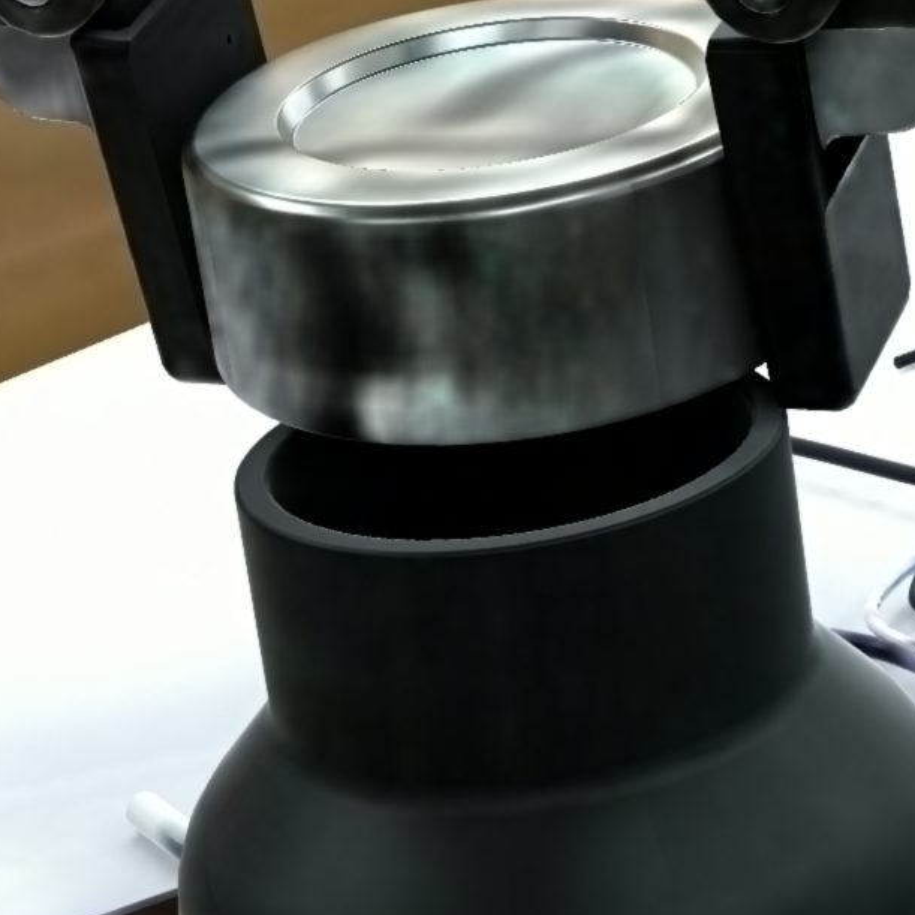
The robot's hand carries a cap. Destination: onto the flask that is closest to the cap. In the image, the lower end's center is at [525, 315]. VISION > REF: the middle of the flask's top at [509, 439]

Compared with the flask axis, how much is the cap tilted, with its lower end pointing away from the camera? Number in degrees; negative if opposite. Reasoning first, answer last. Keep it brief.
Lower end at [525, 315]
20 mm back along its center line: [494, 110]
If it were straight, that would be at [495, 106]
The difference has a component of 3.3 px toward the camera
At about 3.11 px/mm, that's 3.3 / 3.11 = 1.1 mm
Its top leans asin(1.1 / 20) = 3° that way, so its lower end points away from the camera
=> 3
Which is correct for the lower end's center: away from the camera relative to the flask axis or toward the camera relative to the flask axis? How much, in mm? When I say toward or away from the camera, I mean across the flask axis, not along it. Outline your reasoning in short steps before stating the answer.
Lower end at [525, 315], flask at [509, 439]
Gap along the axis ≈ 5.0 mm
Pushed straight on, it lands at [532, 366]
Its miss has a component of 68.9 px away from the camera
Scale that way ≈ 3.91 px/mm
Offset = 68.9 / 3.91 = 17.6 mm
=> Away, 17.6 mm
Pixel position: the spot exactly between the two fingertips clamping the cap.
[545, 383]
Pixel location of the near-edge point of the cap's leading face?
[544, 440]
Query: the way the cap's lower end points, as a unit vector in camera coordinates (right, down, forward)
[0.13, 0.93, 0.33]
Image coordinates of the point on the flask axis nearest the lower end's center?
[501, 385]
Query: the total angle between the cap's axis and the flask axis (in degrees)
3°
